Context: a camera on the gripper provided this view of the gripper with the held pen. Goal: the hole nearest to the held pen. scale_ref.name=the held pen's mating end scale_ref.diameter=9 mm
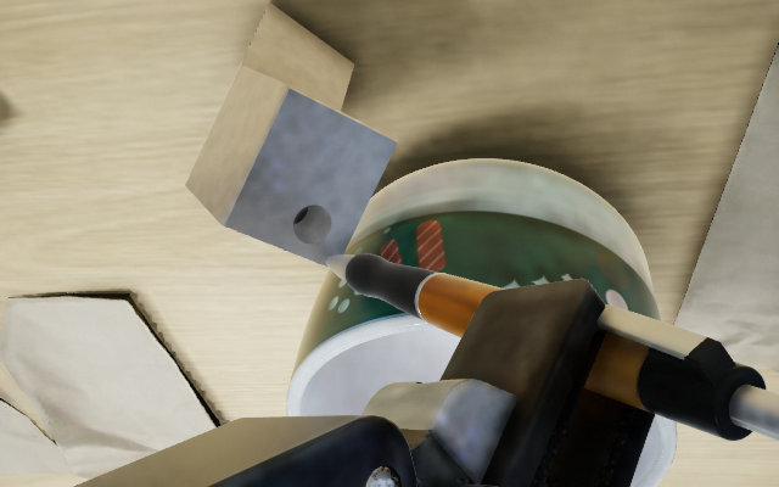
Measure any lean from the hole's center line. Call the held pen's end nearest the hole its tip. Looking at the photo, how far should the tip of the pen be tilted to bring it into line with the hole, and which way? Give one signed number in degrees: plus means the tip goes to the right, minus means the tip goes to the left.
5°
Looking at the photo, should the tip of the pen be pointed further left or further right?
It should be pointed further right.
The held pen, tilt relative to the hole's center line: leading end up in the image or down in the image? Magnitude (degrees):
9° down
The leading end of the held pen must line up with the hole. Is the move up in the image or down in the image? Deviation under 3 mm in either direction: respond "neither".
Up
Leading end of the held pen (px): [330, 261]
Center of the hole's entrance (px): [312, 224]
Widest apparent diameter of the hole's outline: 40 px
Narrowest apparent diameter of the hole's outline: 36 px
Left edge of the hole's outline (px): [293, 227]
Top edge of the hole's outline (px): [312, 205]
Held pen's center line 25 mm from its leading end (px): [375, 277]
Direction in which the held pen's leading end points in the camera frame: [-0.49, -0.13, 0.86]
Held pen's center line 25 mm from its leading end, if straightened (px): [368, 294]
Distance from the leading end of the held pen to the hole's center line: 11.0 mm
